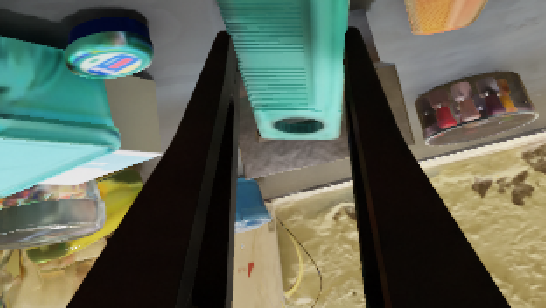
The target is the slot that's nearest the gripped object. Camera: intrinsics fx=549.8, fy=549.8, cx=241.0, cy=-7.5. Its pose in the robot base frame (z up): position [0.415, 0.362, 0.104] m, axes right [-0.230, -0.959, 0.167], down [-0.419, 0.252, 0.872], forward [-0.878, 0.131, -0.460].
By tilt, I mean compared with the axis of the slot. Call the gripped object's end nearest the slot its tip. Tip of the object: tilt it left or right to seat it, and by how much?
Left by 4°
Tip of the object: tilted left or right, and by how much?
Right by 4°
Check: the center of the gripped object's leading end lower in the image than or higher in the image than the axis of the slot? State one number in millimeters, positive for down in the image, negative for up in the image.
-0.5
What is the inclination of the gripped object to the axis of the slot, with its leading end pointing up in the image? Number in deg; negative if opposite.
-26
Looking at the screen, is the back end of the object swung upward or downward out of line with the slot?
upward
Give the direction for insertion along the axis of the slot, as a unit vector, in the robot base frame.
[-0.93, 0.08, -0.36]
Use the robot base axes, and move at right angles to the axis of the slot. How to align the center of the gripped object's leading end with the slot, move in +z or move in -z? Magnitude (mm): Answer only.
0.1 mm -z
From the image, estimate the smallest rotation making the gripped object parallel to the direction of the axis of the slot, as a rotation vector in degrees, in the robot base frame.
[-3, -26, 1]
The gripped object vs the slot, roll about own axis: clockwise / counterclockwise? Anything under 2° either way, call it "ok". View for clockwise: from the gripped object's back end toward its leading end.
clockwise
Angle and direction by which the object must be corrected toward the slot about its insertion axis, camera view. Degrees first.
12° counterclockwise
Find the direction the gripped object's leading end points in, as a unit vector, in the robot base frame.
[-0.99, 0.11, 0.09]
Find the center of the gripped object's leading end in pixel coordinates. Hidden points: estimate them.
(300, 135)
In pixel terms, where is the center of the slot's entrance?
(292, 129)
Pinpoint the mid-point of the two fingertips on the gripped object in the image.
(288, 39)
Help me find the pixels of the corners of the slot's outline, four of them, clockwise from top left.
(254, 131), (328, 116), (330, 127), (256, 143)
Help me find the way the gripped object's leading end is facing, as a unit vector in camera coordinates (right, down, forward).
[0.14, 0.52, 0.84]
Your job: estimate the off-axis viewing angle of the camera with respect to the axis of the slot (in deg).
8
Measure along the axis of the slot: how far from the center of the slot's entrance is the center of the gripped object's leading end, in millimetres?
Can't tell exactly when looking along the axis: about 1 to 25 mm. A look from the side would help.
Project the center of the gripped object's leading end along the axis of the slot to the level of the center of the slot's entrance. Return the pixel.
(299, 128)
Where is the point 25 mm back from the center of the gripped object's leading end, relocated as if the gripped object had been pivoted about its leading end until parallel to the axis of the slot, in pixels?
(302, 147)
